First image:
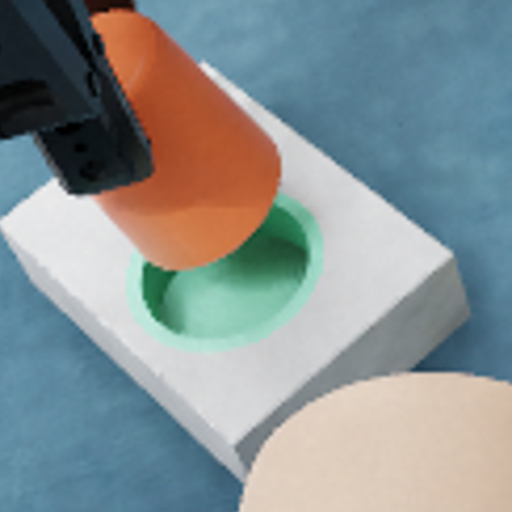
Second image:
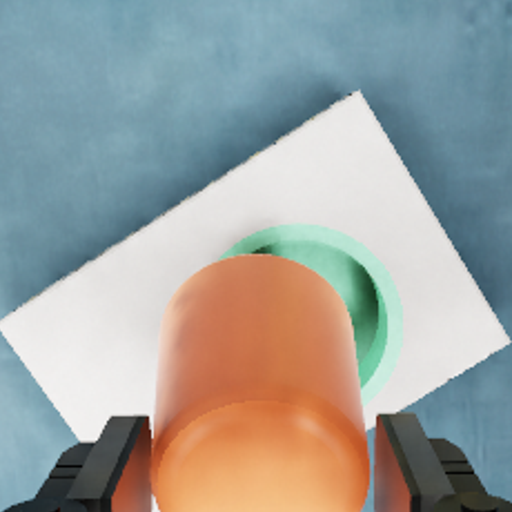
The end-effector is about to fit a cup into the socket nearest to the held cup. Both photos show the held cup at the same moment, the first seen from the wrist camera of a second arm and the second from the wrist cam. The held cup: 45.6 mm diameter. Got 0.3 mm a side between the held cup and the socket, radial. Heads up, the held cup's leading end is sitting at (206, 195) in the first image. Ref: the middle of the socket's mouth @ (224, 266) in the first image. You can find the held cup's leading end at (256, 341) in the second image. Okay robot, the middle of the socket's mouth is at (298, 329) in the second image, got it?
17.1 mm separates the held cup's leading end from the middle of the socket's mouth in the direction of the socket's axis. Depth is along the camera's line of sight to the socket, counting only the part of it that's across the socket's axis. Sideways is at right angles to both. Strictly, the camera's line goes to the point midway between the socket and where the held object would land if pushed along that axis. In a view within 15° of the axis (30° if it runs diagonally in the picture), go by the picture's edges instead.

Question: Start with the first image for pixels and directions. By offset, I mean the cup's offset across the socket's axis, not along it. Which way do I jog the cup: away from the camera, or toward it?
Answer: toward
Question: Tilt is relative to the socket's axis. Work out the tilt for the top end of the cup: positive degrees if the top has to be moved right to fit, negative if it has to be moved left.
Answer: +14.4°
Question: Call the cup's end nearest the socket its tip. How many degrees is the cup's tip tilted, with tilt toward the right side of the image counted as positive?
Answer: 14.4°
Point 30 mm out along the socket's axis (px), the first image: (191, 195)
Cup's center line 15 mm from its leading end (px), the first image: (175, 163)
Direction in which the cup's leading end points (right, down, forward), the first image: [0.41, 0.48, 0.77]
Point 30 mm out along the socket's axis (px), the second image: (304, 361)
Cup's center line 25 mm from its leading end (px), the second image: (255, 401)
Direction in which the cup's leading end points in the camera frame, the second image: [-0.03, -0.41, 0.91]
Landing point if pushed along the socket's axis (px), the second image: (256, 325)
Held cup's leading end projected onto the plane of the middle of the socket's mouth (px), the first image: (224, 235)
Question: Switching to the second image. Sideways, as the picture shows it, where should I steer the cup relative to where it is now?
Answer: Further right
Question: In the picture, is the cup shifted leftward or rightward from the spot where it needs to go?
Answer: It's shifted leftward.
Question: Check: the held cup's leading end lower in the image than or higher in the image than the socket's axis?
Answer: Higher
